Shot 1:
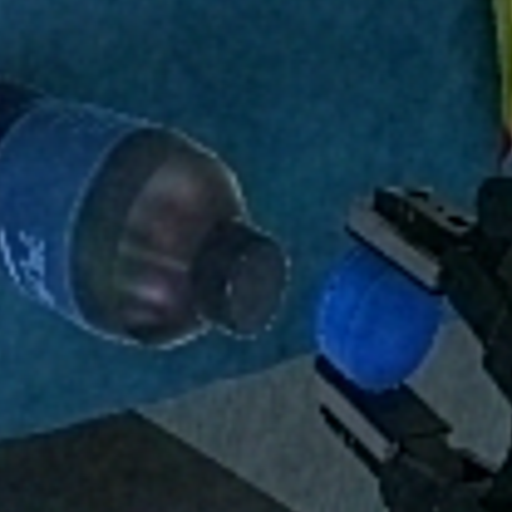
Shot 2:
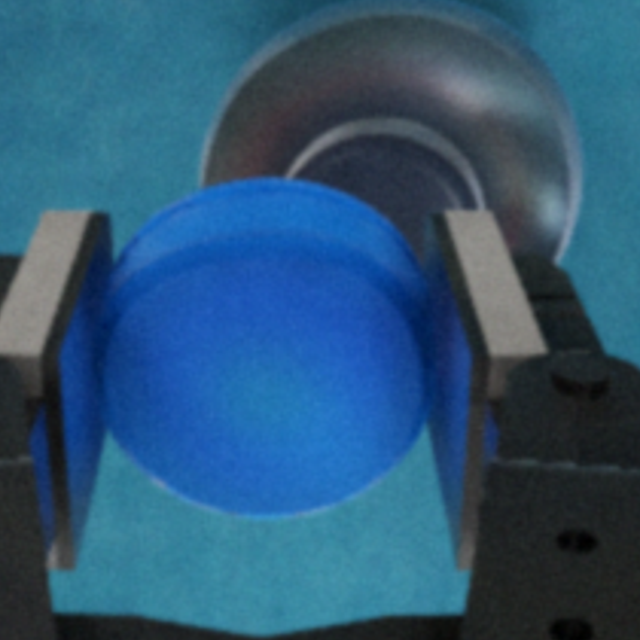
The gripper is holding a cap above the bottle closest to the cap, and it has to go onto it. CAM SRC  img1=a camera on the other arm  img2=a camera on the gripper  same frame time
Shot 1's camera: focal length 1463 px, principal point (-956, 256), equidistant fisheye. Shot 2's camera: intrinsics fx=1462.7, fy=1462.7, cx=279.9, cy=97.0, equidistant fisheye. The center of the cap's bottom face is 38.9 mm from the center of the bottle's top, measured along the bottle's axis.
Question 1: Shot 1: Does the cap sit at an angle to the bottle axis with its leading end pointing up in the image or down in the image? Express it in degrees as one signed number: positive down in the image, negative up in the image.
-11
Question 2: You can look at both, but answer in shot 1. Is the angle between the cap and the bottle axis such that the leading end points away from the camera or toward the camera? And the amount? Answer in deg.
9° away
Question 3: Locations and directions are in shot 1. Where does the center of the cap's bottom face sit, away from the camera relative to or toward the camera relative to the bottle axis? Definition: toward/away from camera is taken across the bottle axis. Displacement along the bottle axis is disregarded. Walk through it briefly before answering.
Leading end at (367, 301), bottle at (259, 288)
Gap along the axis ≈ 38.9 mm
Pushed straight on, it lands at (260, 252)
Its miss has a component of 11.0 px toward the camera
Scale that way ≈ 2.19 px/mm
Offset = 11.0 / 2.19 = 5.0 mm
So: toward
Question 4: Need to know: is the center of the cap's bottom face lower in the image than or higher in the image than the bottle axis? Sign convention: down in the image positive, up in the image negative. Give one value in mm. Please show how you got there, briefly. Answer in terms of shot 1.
Leading end at (367, 301), bottle at (259, 288)
Gap along the axis ≈ 38.9 mm
Pushed straight on, it lands at (260, 252)
Its miss has a component of 33.1 px up in the image
Scale that way ≈ 3.9 px/mm
Offset = 33.1 / 3.9 = 8.5 mm
So: -8.5
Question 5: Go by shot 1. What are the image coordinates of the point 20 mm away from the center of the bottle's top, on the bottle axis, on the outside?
(312, 313)
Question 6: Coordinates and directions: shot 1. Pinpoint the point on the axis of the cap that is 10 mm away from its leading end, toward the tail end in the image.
(389, 320)
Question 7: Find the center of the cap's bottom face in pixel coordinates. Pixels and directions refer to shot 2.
(266, 319)
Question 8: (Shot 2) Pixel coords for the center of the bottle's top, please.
(376, 239)
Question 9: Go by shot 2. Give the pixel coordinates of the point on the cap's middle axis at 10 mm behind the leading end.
(267, 364)
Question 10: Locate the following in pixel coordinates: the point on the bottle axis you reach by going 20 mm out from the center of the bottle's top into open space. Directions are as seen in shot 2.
(368, 270)
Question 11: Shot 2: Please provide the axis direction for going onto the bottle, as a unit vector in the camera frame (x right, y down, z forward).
[0.11, -0.09, 0.99]
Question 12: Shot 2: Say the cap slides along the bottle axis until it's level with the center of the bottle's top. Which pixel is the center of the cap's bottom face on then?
(301, 248)
